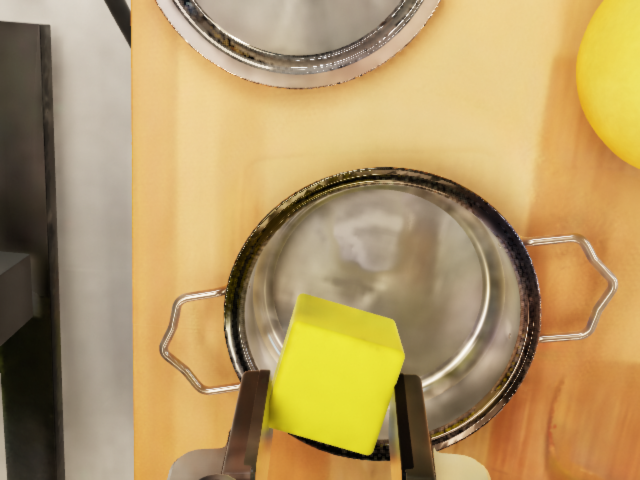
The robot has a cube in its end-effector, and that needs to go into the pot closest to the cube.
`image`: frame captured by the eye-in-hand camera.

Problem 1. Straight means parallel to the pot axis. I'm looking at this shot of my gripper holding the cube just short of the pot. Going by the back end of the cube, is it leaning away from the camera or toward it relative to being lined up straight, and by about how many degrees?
Toward the camera, 6°
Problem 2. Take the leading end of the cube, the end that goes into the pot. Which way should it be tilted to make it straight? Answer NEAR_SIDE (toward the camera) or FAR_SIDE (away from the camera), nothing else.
NEAR_SIDE
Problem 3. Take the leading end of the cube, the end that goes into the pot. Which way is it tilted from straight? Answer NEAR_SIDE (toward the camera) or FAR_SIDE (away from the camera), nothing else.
FAR_SIDE
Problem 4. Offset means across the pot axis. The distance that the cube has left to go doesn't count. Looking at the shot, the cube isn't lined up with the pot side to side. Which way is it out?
Left
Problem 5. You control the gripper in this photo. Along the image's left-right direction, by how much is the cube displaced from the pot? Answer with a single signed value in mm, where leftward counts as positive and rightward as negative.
+15.2 mm
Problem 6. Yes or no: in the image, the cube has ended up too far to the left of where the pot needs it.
Yes
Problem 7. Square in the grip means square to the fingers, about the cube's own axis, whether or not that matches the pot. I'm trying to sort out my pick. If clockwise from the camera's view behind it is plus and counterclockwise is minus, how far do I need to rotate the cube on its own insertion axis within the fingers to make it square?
-16°
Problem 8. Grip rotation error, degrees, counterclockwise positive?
-16°
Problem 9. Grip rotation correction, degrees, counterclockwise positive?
+16°
